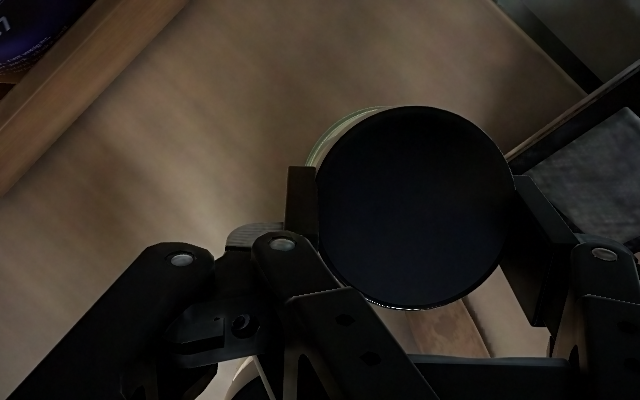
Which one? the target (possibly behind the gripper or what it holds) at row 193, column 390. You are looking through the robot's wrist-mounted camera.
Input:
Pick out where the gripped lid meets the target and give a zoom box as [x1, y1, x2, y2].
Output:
[220, 0, 570, 350]
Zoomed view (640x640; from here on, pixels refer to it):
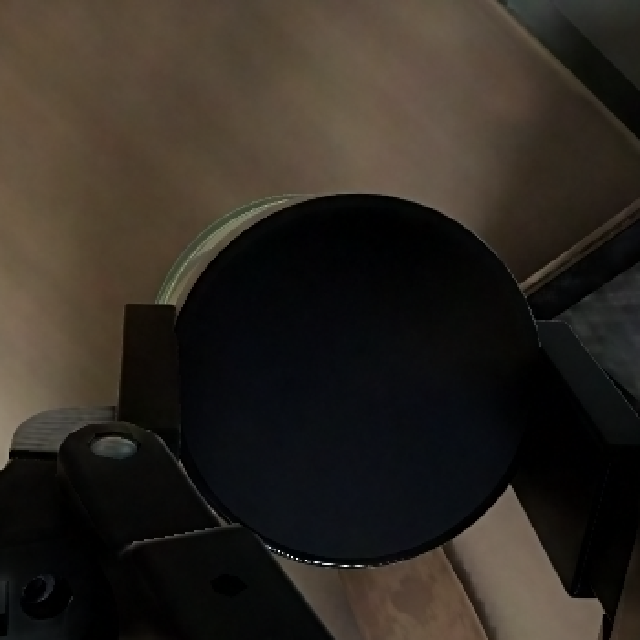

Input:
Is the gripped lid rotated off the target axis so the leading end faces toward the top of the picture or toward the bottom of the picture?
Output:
Up

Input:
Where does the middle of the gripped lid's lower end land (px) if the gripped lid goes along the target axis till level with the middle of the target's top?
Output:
(333, 370)

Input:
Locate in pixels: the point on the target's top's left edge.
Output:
(155, 353)

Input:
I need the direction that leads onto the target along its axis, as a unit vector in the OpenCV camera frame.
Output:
[-0.03, -0.04, 1.00]

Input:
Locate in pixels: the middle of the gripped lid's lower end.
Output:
(340, 372)

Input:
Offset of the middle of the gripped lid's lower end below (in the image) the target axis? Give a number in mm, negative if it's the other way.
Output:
2.5

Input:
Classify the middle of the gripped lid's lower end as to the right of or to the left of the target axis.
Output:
Right

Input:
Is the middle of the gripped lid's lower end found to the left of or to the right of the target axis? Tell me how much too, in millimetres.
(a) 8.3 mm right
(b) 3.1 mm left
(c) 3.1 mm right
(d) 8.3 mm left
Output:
c

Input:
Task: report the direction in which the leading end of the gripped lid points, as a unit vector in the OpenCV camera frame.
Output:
[-0.03, -0.14, 0.99]

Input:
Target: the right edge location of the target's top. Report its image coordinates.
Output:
(468, 353)

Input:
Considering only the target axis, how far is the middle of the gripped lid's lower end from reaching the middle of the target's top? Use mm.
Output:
Can't tell exactly when looking along the axis: probably 0 to 11 mm. A side view would settle it.

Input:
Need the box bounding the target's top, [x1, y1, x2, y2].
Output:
[158, 198, 465, 506]

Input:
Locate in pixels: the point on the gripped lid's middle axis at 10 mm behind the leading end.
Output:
(352, 383)

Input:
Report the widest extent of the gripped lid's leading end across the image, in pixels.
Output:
361 px

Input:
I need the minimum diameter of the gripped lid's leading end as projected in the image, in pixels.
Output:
350 px

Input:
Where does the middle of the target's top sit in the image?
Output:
(312, 353)
